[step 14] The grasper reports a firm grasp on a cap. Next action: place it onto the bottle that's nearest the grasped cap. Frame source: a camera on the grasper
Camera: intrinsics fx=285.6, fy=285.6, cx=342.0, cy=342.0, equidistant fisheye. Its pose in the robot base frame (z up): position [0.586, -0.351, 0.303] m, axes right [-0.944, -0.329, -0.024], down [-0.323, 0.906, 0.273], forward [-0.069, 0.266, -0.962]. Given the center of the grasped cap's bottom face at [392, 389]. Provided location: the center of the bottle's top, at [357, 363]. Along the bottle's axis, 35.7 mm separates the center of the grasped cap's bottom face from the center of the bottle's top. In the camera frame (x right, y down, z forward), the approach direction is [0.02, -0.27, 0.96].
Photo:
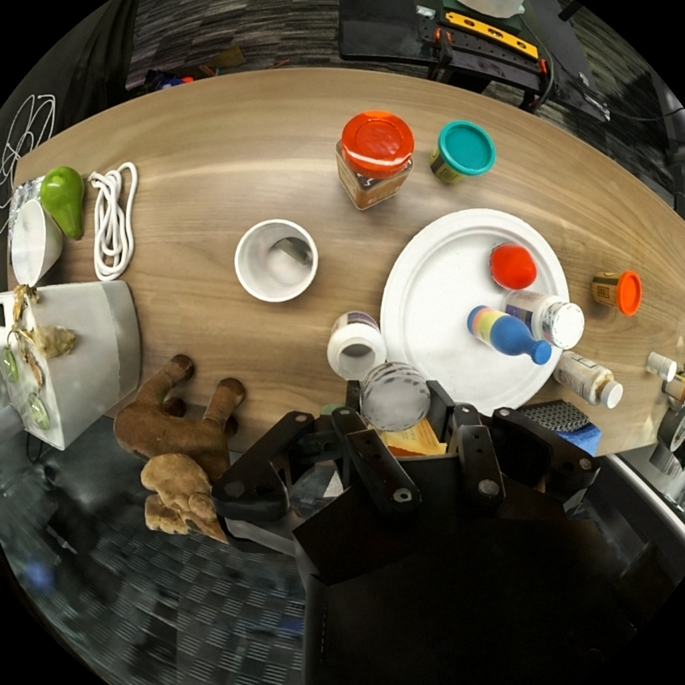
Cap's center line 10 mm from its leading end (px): [394, 398]
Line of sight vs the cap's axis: 32°
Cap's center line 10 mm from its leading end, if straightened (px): [394, 396]
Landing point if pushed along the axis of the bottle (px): [385, 367]
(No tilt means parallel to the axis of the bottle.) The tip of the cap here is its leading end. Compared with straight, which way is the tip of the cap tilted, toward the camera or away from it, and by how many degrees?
Toward the camera, 6°
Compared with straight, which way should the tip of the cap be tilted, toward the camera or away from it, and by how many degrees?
Away from the camera, 6°
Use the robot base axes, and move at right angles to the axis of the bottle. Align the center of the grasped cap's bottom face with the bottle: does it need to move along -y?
No
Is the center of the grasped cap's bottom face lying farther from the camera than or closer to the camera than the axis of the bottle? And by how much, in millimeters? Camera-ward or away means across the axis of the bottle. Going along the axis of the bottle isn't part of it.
7.9 mm farther
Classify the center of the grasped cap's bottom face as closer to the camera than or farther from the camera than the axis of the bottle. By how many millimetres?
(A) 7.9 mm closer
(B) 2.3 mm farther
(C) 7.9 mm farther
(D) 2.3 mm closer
C
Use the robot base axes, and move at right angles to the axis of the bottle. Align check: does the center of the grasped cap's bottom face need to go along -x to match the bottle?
No
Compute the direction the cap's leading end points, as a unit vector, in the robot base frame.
[0.03, -0.10, -0.99]
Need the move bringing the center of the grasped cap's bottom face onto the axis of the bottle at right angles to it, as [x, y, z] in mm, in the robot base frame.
[19.8, 3.2, 0.0]
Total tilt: 6°
